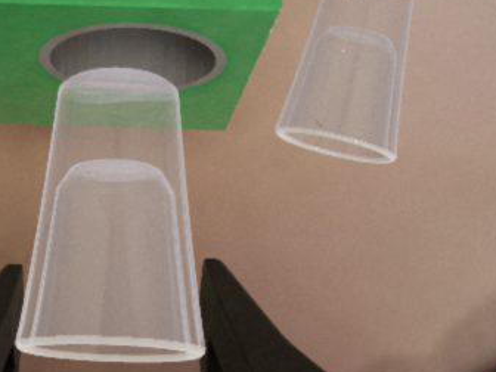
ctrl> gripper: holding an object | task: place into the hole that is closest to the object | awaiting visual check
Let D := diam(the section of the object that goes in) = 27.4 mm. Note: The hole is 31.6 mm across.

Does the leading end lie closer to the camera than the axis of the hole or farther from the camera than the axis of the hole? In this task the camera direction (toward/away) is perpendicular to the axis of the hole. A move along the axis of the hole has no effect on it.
farther

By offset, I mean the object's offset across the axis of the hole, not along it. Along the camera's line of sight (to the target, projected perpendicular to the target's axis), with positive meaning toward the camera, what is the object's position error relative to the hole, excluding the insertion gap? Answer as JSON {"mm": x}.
{"mm": -12}

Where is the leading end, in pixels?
(118, 90)

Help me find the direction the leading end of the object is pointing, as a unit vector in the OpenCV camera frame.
[0.04, -0.91, 0.41]

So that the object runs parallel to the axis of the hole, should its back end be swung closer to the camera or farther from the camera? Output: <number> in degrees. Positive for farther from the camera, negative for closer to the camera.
+2.9

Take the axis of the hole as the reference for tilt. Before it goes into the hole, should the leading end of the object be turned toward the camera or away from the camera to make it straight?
toward

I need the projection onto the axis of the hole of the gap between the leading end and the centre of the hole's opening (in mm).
2

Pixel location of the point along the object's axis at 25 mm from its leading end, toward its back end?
(114, 210)

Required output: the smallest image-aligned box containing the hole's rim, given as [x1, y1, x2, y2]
[50, 27, 216, 90]

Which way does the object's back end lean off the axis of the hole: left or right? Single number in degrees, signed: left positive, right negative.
+0.1

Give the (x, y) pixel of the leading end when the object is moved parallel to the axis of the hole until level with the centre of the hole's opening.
(118, 83)

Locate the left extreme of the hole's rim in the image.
(49, 59)

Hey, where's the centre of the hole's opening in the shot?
(132, 62)

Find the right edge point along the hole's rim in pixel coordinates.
(215, 64)

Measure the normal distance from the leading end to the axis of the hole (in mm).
12
